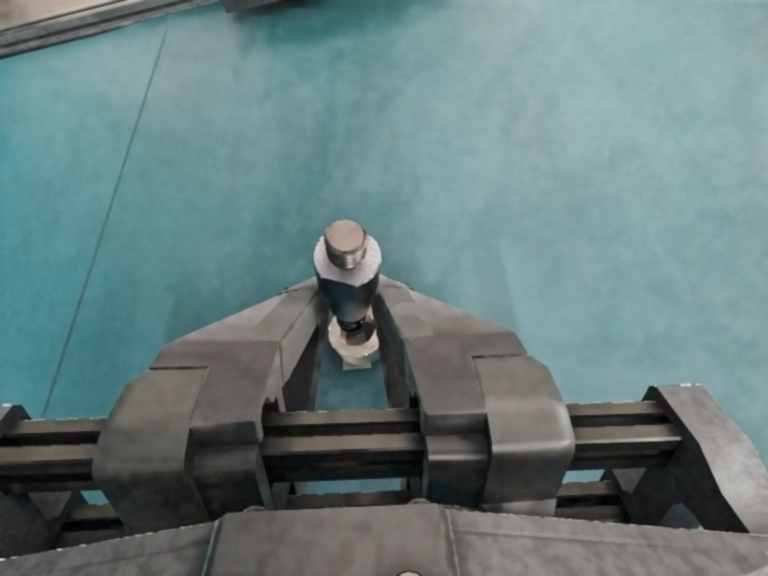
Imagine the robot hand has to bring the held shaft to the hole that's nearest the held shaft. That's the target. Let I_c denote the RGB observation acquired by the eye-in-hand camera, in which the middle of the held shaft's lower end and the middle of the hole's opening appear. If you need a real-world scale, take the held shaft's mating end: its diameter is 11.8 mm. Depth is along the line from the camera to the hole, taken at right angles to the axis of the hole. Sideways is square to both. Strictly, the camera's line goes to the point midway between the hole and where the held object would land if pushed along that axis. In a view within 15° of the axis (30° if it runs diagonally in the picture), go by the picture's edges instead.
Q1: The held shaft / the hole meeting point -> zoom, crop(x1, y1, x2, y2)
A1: crop(300, 250, 400, 350)
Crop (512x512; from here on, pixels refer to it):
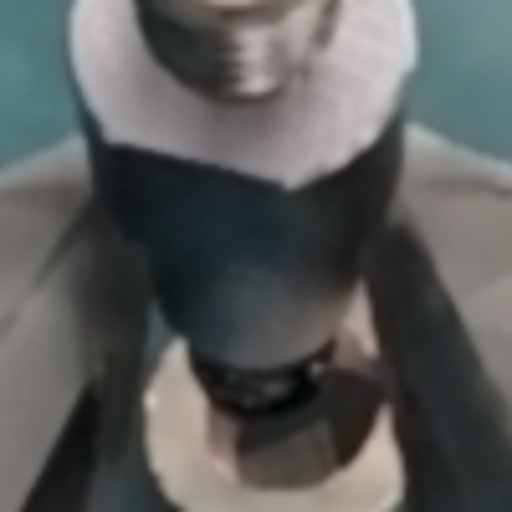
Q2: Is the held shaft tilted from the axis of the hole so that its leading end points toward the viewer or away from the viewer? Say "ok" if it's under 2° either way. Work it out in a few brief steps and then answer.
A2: Leading end at [263, 361]
50 mm back along its center line: [244, 75]
If it were straight, that would be at [57, 21]
The difference has a component of 126.0 px toward the viewer
At about 13.5 px/mm, that's 126.0 / 13.5 = 9.3 mm
Its top leans asin(9.3 / 50) = 11° that way, so its leading end points away from the viewer
So: away
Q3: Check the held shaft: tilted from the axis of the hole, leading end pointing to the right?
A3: no
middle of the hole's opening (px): [292, 404]
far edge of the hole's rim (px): [250, 335]
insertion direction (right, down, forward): [0.18, 0.47, 0.86]
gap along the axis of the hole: 8.4 mm
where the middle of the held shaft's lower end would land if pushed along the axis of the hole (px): [288, 403]
